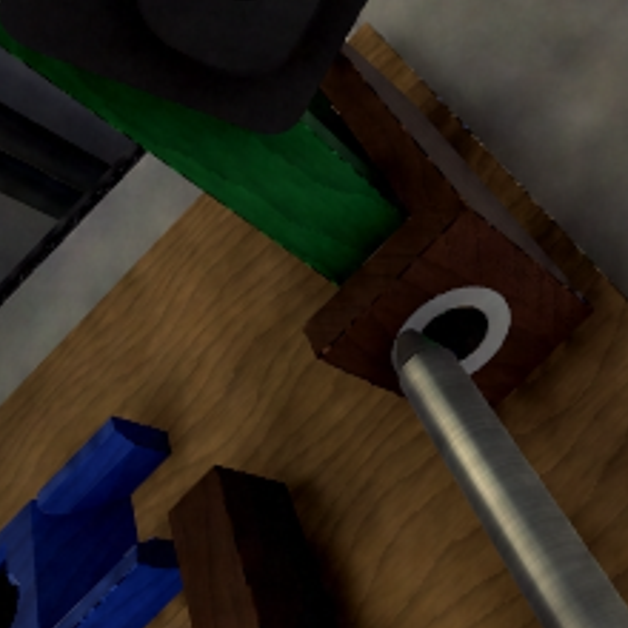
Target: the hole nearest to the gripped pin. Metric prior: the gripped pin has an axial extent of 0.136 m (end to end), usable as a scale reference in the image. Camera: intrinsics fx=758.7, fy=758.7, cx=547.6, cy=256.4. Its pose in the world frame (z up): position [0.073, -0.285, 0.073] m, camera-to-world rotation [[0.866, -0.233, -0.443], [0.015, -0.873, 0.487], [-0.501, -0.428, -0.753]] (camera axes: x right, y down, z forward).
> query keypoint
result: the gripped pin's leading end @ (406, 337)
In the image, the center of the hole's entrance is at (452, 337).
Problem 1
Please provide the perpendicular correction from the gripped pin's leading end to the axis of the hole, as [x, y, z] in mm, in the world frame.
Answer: [2.4, 1.9, -9.5]

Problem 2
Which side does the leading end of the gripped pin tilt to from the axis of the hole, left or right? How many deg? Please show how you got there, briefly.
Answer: Leading end at (406, 337)
30 mm back along its center line: (500, 485)
If it were straight, that would be at (497, 487)
The difference has a component of 4.0 px right
At about 8.05 px/mm, that's 4.0 / 8.05 = 0.5 mm
Its tail end leans asin(0.5 / 30) = 1° that way, so its leading end points left
Final answer: left, 1 degree

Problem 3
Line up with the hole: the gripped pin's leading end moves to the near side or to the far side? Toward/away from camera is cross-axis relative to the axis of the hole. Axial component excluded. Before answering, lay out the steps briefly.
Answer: Leading end at (406, 337), hole at (452, 337)
Gap along the axis ≈ 1.6 mm
Pushed straight in, it lands at (402, 330)
Its miss has a component of 33.3 px to the near side
Scale that way ≈ 4.15 px/mm
Offset = 33.3 / 4.15 = 8.0 mm
Final answer: far side

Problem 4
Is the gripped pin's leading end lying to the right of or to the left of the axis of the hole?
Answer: left

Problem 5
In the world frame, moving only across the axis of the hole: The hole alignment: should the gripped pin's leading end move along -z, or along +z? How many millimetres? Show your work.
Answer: Move right ≈ 6.0 mm, along [0.76, 0.56, -0.33]
Move to the far side ≈ 8.0 mm, along [-0.27, -0.19, -0.94]
z: 6.0 × -0.33 + 8.0 × -0.94 = -9.5 mm
Final answer: -z, 9.5 mm

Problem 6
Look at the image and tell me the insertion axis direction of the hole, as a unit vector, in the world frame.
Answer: [-0.59, 0.80, 0.01]
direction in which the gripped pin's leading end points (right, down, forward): [-0.52, -0.56, 0.64]
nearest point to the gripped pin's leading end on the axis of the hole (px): (456, 344)
